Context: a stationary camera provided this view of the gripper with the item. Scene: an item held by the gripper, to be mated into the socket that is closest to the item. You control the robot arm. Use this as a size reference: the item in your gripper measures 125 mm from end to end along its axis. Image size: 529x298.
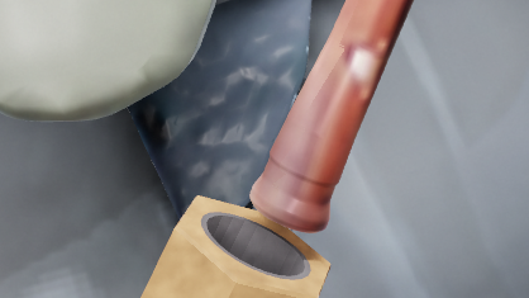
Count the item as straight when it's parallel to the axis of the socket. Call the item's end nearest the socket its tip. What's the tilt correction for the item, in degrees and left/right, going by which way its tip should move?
4° left
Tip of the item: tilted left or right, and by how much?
Right by 4°
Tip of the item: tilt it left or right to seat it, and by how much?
Left by 4°
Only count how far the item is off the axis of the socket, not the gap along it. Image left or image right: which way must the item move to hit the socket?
Image left
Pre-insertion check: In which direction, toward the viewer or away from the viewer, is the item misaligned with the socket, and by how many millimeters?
Away from the viewer, 4 mm
